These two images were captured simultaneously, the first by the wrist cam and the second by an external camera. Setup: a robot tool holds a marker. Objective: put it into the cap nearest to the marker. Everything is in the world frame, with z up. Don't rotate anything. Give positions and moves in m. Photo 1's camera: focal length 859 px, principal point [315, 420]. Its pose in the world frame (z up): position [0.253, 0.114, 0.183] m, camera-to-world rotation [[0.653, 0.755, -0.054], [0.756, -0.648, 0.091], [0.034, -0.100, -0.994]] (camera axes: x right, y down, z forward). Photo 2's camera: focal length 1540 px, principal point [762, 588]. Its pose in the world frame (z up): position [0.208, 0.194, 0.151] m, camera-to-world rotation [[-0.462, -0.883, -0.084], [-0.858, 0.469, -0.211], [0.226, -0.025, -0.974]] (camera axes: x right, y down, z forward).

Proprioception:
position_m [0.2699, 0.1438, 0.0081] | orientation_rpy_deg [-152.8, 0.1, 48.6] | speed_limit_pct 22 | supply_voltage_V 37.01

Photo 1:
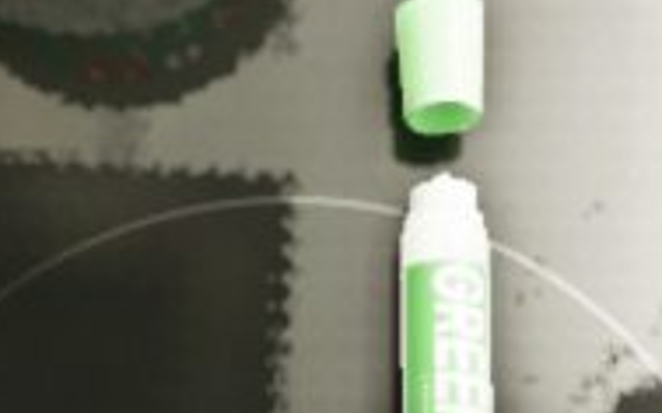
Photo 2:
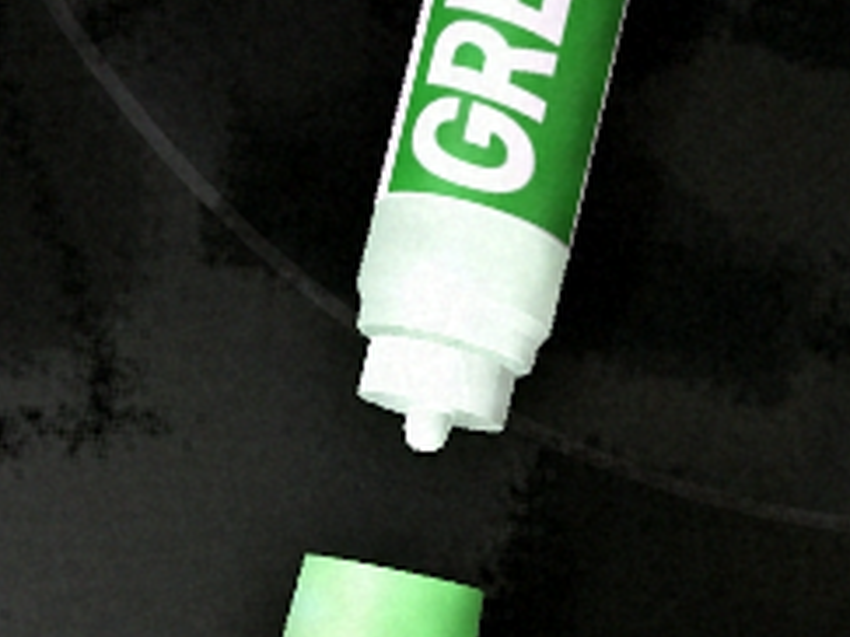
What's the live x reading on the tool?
0.2699

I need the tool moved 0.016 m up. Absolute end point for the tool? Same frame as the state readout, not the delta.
[0.2699, 0.1438, 0.0241]
